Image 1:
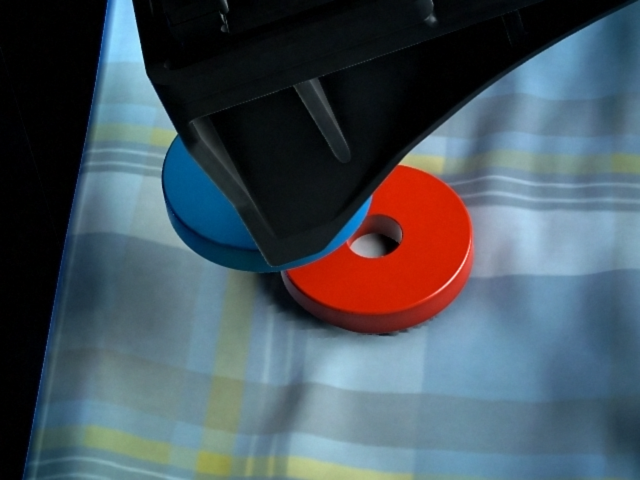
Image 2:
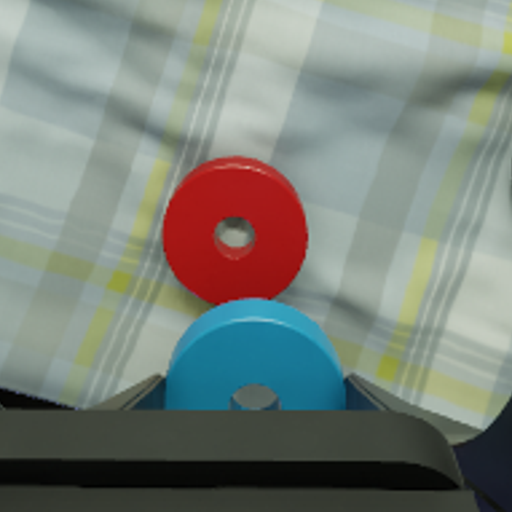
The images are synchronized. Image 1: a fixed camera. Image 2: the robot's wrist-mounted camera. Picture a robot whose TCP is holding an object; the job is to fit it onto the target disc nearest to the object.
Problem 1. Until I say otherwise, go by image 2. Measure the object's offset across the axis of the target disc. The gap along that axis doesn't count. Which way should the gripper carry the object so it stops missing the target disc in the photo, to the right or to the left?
It should carry it to the left.
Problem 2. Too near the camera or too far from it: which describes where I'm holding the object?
Too far from it.
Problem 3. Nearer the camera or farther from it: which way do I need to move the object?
Nearer the camera.
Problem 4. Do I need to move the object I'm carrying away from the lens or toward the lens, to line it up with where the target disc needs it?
I need to move it toward the lens.
